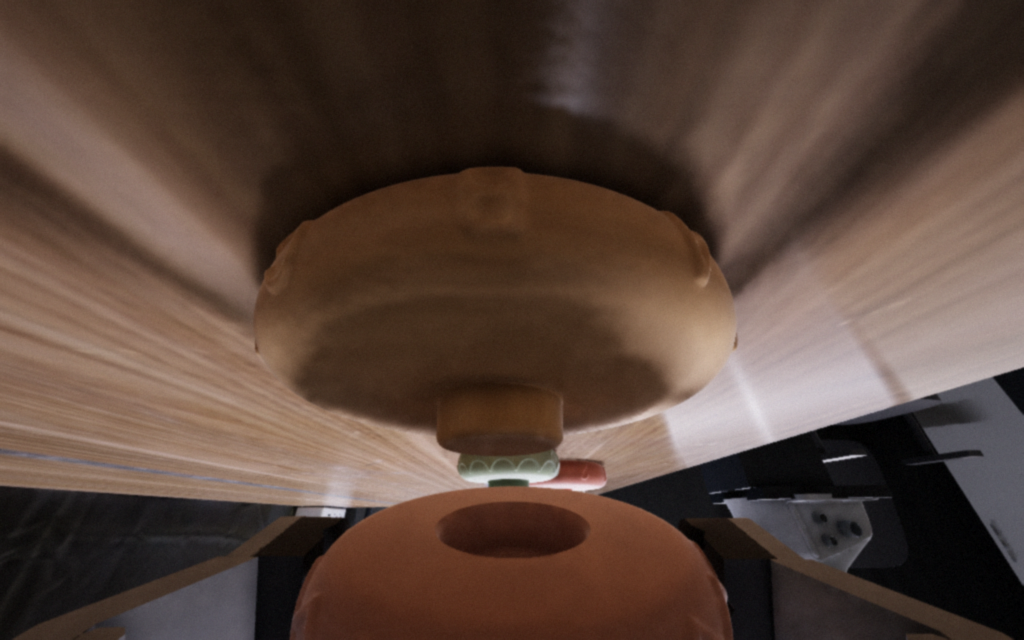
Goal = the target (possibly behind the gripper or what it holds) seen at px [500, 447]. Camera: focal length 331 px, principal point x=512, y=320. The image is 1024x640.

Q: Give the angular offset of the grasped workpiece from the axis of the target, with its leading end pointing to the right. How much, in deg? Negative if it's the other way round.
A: 0
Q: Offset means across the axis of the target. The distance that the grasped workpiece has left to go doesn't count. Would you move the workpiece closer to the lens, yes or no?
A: Yes
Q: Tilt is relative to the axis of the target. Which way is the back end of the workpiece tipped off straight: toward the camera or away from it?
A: The back end is tipped away from the camera.
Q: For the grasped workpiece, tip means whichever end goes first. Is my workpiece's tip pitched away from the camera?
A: No.
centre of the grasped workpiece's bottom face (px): x=512, y=523
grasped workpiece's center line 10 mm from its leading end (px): x=512, y=578
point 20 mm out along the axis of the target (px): x=499, y=569
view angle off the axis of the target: 80 degrees
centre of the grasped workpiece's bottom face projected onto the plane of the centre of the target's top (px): x=511, y=456
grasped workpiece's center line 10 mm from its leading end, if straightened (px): x=513, y=583
